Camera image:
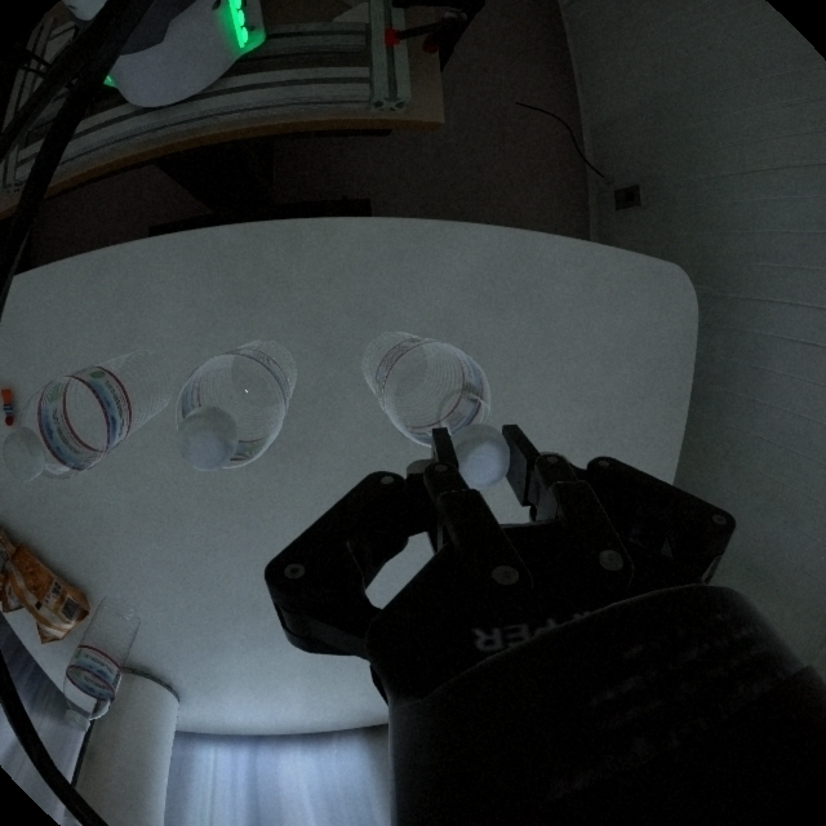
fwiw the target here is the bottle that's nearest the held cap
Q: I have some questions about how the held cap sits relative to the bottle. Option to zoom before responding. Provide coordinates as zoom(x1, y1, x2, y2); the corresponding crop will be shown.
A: zoom(390, 380, 540, 530)
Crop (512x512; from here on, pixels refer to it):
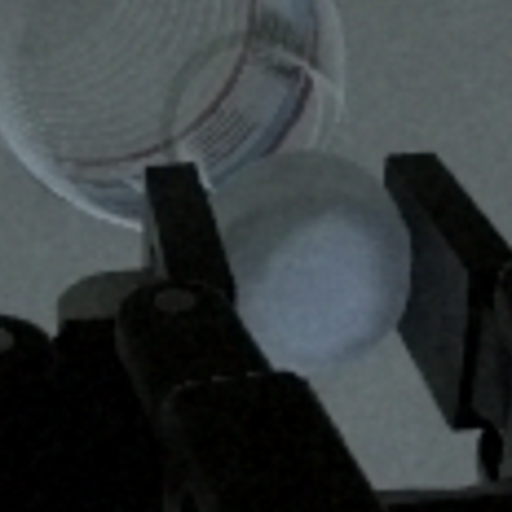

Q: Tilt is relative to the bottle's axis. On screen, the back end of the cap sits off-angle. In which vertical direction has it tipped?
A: Down

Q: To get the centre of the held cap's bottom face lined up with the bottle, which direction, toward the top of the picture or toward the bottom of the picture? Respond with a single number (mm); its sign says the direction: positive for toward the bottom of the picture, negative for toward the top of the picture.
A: -11

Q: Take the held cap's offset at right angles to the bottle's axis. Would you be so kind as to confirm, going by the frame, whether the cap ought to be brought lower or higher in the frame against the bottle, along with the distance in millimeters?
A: Higher, 11 mm

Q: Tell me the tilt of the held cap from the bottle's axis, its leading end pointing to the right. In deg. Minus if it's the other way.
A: 12.6

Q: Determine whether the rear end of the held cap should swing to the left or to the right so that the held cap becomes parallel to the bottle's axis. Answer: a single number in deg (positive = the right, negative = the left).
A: 12.6
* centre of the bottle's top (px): [278, 142]
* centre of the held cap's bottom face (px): [295, 246]
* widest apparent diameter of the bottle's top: 162 px
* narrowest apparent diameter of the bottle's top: 139 px
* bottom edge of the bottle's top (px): [274, 218]
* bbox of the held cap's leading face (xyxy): [189, 148, 398, 337]
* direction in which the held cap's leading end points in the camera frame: [-0.03, -0.35, 0.94]
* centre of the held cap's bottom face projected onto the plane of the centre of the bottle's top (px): [262, 216]
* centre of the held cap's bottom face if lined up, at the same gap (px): [313, 168]
